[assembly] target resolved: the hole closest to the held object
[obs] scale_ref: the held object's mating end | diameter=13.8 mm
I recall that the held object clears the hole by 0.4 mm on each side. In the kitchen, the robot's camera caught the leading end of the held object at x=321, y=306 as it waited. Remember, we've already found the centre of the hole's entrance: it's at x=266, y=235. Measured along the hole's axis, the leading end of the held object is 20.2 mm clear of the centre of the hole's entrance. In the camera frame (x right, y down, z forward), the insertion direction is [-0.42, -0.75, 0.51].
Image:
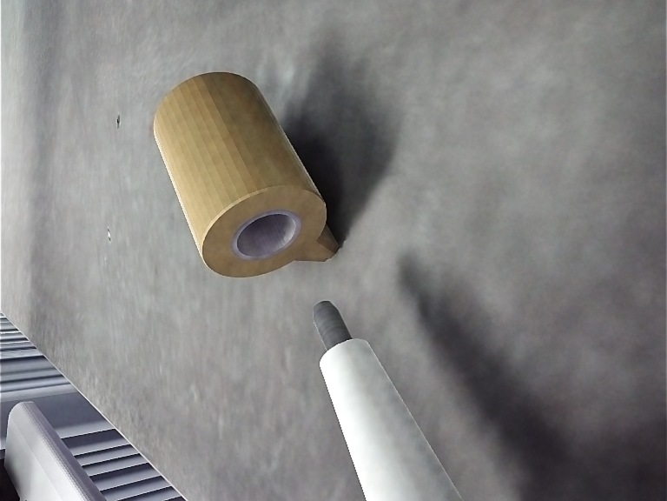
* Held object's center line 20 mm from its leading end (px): x=357, y=383
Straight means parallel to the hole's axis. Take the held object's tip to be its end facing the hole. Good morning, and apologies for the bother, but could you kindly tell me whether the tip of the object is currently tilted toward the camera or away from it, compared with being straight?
Away
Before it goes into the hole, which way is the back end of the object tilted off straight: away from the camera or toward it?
The back end is tilted 6° toward the camera.
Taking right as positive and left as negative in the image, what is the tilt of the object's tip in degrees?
2°
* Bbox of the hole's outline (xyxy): [236, 214, 295, 256]
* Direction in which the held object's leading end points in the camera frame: [-0.37, -0.71, 0.60]
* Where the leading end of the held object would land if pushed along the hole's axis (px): x=287, y=238
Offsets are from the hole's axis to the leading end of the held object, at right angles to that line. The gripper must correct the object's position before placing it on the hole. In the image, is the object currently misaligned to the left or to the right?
To the right
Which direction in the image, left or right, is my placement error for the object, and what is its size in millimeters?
Right, 4.1 mm
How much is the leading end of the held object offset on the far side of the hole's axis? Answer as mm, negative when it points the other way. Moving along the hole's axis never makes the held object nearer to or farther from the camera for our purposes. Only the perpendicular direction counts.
+4.7
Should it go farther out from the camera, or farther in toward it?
Farther in toward the camera, 4.7 mm.
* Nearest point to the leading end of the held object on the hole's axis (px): x=300, y=306
